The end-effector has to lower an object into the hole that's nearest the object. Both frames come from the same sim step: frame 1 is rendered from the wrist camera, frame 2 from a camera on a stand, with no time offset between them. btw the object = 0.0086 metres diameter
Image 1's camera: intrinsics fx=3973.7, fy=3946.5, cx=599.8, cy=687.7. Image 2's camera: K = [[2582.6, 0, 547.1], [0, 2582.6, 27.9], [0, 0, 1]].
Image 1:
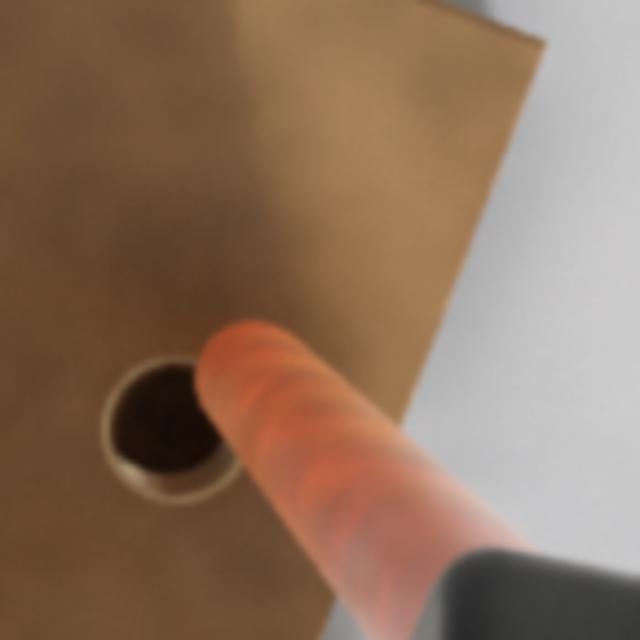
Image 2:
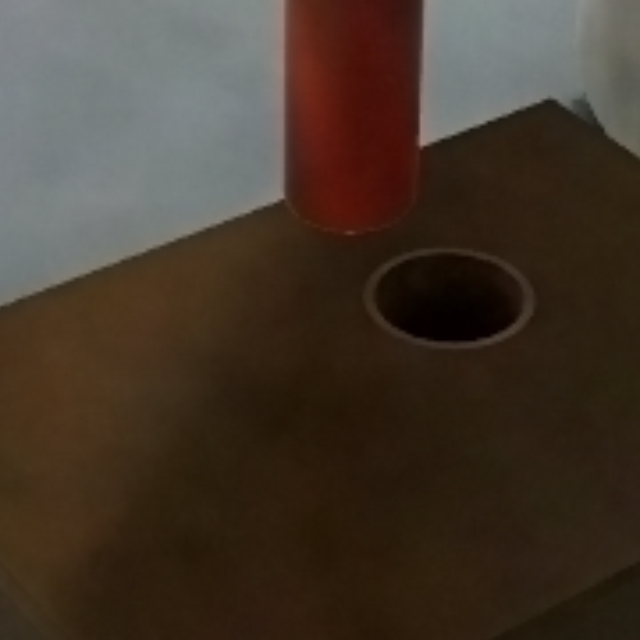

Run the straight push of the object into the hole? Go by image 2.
Not yet. Move the object 6.8 mm right and 1.6 mm to the far side. Then push it straight in.
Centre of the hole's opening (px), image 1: x=177, y=429
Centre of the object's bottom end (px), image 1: x=253, y=378
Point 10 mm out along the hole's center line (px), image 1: x=187, y=447
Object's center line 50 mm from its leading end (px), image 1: x=320, y=452
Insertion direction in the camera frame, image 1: [-0.18, -0.19, 0.97]
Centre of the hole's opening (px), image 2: x=449, y=296
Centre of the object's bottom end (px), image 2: x=349, y=196
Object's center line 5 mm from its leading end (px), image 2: x=351, y=131
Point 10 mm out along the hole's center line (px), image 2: x=456, y=171
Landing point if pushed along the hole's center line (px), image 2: x=346, y=307
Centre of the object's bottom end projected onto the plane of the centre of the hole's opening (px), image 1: x=242, y=365
